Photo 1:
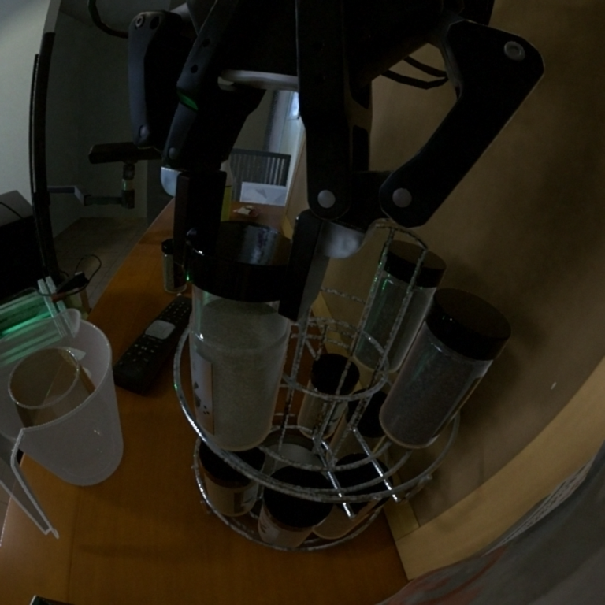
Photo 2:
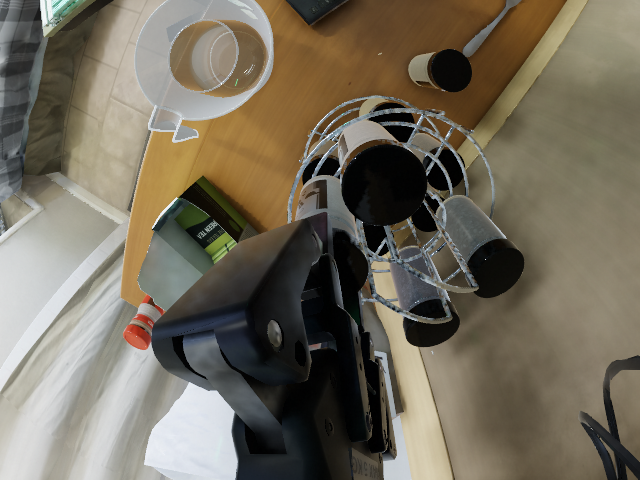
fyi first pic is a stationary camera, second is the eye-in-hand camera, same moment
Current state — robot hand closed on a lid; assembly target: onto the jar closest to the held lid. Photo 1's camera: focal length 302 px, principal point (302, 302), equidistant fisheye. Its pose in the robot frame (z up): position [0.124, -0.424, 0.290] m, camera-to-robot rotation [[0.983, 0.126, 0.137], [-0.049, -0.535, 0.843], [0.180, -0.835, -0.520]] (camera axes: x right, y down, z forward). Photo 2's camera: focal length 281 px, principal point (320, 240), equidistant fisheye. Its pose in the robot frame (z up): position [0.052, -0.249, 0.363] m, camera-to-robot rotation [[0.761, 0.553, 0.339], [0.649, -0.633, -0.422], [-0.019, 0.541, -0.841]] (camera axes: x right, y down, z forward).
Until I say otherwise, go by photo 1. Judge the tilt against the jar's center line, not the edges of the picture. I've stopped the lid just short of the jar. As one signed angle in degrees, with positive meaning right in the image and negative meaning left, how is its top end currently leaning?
4°
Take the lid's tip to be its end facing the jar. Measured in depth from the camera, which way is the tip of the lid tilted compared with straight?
Toward the camera
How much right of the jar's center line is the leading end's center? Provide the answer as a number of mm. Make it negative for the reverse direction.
-1.2
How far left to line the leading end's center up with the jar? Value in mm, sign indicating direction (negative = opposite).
-1.2
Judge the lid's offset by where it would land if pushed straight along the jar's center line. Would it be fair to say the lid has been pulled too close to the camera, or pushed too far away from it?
pushed
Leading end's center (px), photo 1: (241, 272)
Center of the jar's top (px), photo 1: (240, 317)
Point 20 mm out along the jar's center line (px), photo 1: (244, 273)
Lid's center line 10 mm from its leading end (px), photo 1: (246, 247)
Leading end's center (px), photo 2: (325, 261)
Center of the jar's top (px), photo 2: (325, 245)
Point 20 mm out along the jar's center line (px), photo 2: (324, 265)
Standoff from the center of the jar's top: 19.4 mm
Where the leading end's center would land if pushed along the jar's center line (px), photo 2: (325, 242)
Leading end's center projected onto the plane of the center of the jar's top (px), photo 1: (238, 314)
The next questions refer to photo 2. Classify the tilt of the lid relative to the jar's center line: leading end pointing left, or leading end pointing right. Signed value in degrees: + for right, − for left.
-5
